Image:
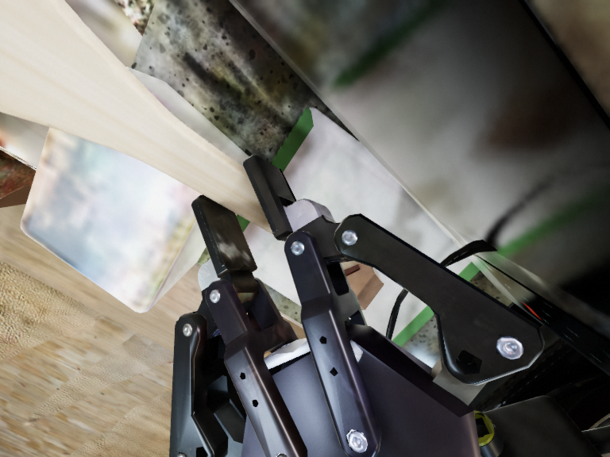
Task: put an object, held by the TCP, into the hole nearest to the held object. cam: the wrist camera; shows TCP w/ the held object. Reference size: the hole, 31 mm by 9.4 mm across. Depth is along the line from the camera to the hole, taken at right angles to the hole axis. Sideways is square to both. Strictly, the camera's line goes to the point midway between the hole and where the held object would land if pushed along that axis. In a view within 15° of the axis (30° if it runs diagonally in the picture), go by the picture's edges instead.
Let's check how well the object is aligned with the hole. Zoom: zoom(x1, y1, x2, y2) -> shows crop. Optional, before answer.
zoom(320, 210, 440, 330)
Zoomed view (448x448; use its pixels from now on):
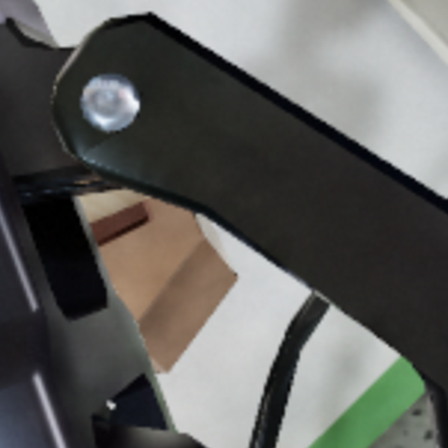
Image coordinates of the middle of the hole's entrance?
(90, 233)
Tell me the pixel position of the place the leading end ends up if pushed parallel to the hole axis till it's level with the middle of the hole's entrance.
(149, 226)
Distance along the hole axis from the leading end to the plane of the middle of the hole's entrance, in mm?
16 mm
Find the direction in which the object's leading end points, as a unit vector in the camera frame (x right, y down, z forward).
[0.51, 0.34, 0.79]
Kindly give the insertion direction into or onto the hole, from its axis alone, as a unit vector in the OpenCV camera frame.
[0.52, 0.54, 0.66]
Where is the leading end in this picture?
(124, 197)
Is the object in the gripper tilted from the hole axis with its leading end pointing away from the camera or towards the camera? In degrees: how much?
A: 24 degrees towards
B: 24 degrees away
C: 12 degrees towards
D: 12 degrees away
D
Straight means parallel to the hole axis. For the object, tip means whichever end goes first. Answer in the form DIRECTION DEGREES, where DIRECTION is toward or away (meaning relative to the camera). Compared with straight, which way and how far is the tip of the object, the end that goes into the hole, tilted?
away 12
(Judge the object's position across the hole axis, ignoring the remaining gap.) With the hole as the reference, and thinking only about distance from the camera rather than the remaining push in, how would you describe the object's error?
Closer to the camera than the target
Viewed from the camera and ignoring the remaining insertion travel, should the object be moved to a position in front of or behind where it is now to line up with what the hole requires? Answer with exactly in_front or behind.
behind
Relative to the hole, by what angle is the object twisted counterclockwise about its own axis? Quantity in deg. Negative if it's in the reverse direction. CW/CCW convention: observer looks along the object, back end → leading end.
-5
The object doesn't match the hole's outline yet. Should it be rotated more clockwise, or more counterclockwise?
It should be rotated more counterclockwise.
